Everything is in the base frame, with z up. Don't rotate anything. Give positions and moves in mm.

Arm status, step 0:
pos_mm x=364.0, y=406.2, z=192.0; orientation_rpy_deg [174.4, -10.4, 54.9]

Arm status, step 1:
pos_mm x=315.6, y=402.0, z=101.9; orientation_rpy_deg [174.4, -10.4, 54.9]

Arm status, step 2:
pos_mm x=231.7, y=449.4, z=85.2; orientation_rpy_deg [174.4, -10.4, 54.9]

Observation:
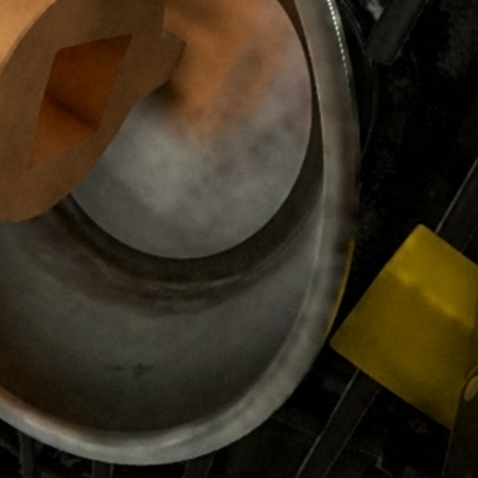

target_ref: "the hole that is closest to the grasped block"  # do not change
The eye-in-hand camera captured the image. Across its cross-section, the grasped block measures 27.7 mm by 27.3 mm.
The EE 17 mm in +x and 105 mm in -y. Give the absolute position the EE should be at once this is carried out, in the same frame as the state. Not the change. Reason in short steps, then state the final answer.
Now at x=231.7, y=449.4, z=85.2
Move by x=17.0, y=-105.0, z=0.0
x: 231.7 + 17.0 = 248.7
y: 449.4 - 105.0 = 344.4
z: 85.2 + 0.0 = 85.2
=> x=248.7, y=344.4, z=85.2
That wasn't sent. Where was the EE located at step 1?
x=315.6, y=402.0, z=101.9
